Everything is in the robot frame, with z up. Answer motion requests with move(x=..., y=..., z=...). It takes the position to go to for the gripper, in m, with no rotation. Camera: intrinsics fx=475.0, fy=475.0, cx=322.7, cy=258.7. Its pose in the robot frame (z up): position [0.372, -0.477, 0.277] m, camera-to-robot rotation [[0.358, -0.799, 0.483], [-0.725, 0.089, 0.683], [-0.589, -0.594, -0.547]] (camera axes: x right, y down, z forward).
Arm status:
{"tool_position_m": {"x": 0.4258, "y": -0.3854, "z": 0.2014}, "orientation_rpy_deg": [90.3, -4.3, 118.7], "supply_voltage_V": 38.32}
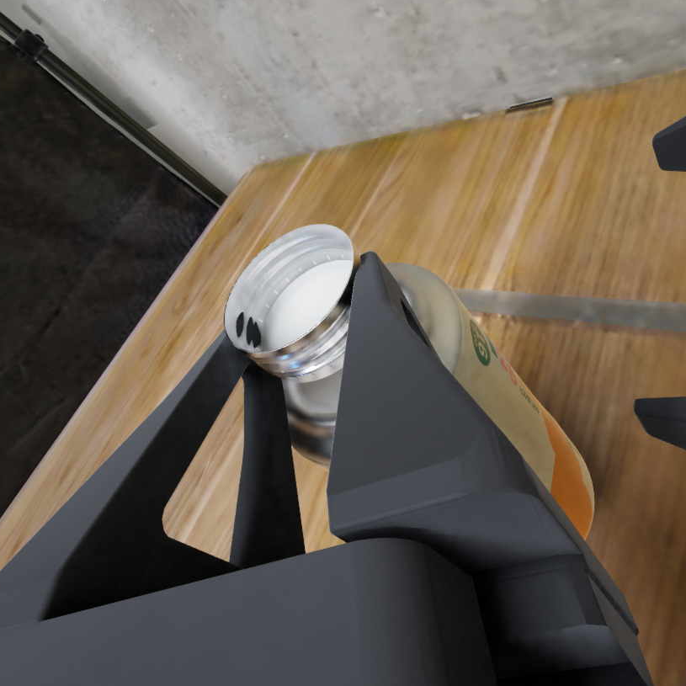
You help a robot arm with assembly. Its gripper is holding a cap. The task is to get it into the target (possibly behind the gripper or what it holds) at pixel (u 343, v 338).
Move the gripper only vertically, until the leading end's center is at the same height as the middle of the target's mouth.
move(x=0.4258, y=-0.3854, z=0.1878)
